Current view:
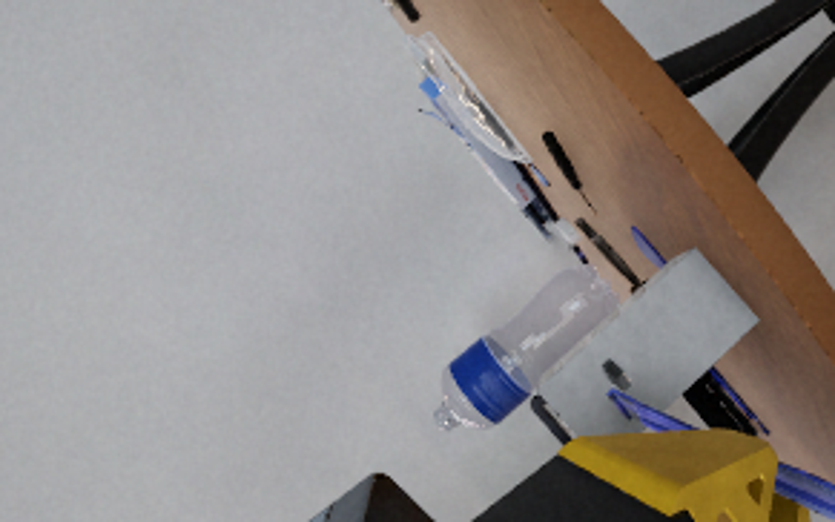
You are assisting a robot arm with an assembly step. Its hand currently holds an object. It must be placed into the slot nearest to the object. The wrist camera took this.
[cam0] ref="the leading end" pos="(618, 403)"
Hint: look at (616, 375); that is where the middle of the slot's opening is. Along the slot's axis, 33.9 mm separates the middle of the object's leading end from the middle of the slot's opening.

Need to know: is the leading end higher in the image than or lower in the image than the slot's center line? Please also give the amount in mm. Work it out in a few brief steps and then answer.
Leading end at (618, 403), slot at (616, 375)
Gap along the axis ≈ 33.9 mm
Pushed straight in, it lands at (611, 386)
Its miss has a component of 11.3 px toward the bottom of the picture
Scale that way ≈ 2.84 px/mm
Offset = 11.3 / 2.84 = 4.0 mm
Final answer: Lower, 4.0 mm

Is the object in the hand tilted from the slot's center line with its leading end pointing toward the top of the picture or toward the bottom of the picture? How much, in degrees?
Up, 6°

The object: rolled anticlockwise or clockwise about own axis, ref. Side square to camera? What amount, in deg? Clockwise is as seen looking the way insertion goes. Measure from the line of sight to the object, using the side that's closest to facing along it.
Clockwise, 22°

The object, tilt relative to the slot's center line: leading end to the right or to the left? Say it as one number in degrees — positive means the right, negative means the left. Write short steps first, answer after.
Leading end at (618, 403)
50 mm back along its center line: (736, 459)
If it were straight, that would be at (638, 444)
The difference has a component of 102.8 px to the right
At about 4.52 px/mm, that's 102.8 / 4.52 = 22.7 mm
Its back end leans asin(22.7 / 50) = 27° that way, so its leading end points to the left
Final answer: -27

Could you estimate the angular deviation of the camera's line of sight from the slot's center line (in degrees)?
8°
